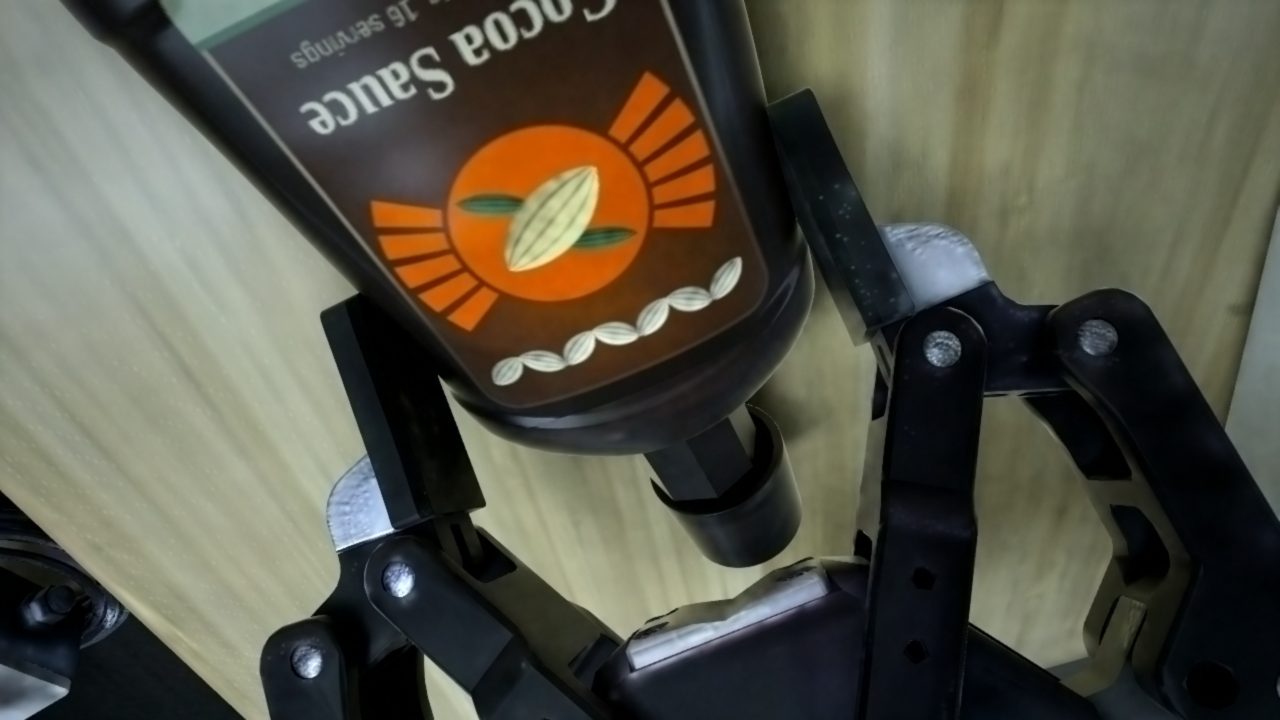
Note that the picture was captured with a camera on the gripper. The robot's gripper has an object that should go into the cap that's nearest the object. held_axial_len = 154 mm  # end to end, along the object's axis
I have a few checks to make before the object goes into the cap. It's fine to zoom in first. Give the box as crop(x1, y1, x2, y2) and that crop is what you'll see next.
crop(490, 60, 950, 520)
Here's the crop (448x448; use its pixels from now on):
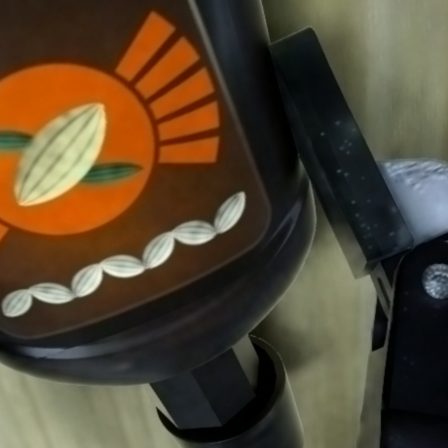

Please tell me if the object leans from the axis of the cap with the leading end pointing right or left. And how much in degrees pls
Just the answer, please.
Right, 1°

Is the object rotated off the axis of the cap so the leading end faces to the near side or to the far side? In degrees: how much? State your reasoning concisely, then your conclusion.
If it were straight, the object would be seen about 42° from end-on
It's seen about 39° from end-on
Its rear end leans 42 - 39 = 3° to the near side, so its leading end points to the far side
=> Far side, 3°
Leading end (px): (206, 381)
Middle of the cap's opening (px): (218, 384)
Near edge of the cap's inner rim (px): (240, 427)
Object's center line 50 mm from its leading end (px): (120, 232)
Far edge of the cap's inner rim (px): (198, 346)
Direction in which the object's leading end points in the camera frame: [0.37, 0.63, 0.68]
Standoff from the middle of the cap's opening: 3.2 mm
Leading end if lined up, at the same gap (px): (213, 376)
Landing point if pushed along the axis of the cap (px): (210, 390)
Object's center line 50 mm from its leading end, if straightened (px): (122, 223)
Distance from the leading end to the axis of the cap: 2.1 mm
